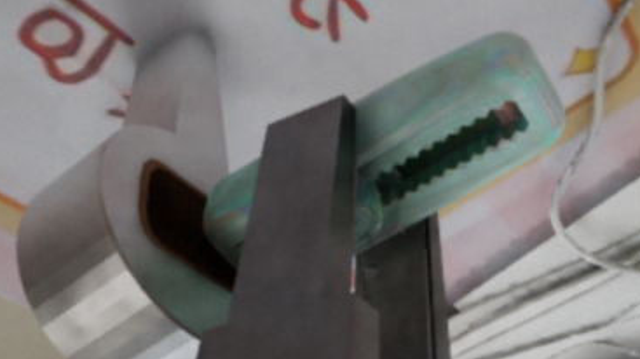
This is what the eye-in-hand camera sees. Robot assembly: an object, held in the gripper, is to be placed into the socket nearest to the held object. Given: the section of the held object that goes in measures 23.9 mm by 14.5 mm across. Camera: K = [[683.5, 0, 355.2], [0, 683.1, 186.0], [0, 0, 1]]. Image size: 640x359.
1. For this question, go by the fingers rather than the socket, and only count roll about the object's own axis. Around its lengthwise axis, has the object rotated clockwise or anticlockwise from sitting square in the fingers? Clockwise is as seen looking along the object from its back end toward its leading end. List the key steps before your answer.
Across its leading end, its midline runs from (199, 219) to (256, 273)
Square in the fingers, that would run from (198, 226) to (256, 266)
So it's rolled about 12° clockwise
Final answer: Clockwise
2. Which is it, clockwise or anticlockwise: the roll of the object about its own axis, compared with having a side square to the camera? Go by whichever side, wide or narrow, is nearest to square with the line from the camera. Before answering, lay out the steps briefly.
Across its leading end, its midline runs from (199, 219) to (256, 273)
Square to the camera, that would run from (207, 208) to (250, 286)
So it's rolled about 33° anticlockwise
Final answer: Anticlockwise
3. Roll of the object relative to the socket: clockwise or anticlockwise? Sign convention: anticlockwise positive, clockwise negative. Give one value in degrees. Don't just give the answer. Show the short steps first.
Across its leading end, its midline runs from (199, 219) to (256, 273)
Matched to the socket, that would run from (198, 224) to (256, 268)
So it's rolled about 8° clockwise
Final answer: -8
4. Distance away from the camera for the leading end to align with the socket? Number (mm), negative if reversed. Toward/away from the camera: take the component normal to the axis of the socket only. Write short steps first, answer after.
Leading end at (228, 247), socket at (204, 232)
Gap along the axis ≈ 0.9 mm
Pushed straight in, it lands at (225, 249)
Its miss has a component of 7.9 px further from the camera
Scale that way ≈ 2.55 px/mm
Offset = 7.9 / 2.55 = 3.1 mm
Final answer: -3.1
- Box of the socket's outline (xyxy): [147, 168, 254, 295]
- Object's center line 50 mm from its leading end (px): (446, 130)
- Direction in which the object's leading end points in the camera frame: [-0.84, 0.45, 0.32]
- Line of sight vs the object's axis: 60°
